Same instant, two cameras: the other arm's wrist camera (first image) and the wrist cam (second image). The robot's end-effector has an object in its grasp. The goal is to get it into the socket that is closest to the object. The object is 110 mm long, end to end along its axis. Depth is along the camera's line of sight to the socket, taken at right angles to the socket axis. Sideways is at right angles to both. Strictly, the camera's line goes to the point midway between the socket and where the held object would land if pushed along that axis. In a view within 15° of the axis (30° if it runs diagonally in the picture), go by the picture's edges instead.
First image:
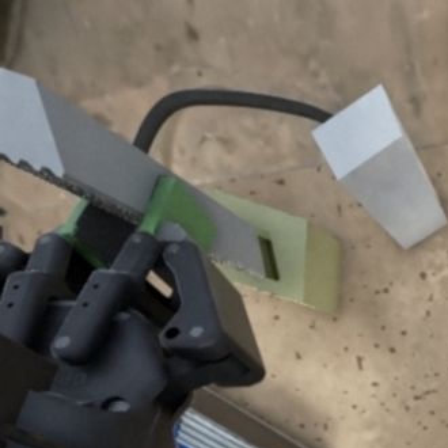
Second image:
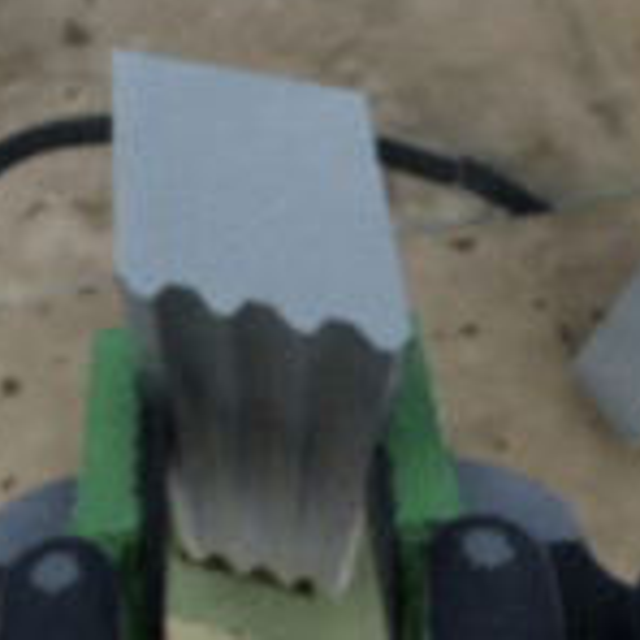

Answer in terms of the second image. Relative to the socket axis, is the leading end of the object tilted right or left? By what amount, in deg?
left, 1°
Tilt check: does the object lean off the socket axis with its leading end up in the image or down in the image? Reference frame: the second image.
down
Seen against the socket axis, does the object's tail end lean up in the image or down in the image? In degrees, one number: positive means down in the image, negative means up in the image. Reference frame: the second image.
-4
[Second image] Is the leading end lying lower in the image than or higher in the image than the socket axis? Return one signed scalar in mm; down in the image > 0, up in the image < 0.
3.3
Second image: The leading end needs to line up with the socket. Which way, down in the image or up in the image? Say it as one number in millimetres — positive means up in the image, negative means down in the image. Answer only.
3.3
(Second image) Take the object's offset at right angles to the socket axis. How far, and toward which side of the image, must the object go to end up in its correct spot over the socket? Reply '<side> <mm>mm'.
left 3.6mm
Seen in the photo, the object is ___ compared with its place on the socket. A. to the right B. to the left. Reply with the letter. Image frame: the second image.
A
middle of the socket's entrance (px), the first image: [253, 250]
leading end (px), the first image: [238, 247]
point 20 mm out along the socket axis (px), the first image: [231, 240]
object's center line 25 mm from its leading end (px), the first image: [206, 228]
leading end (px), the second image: [253, 488]
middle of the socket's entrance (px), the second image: [236, 490]
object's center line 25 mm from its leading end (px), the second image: [252, 445]
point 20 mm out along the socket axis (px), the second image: [232, 468]
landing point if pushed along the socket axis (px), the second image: [255, 509]
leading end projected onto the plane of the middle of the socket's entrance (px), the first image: [259, 256]
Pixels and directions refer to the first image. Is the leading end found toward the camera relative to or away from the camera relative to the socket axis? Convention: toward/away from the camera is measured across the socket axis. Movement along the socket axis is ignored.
toward
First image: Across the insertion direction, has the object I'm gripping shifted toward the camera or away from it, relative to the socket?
It has shifted toward the camera.
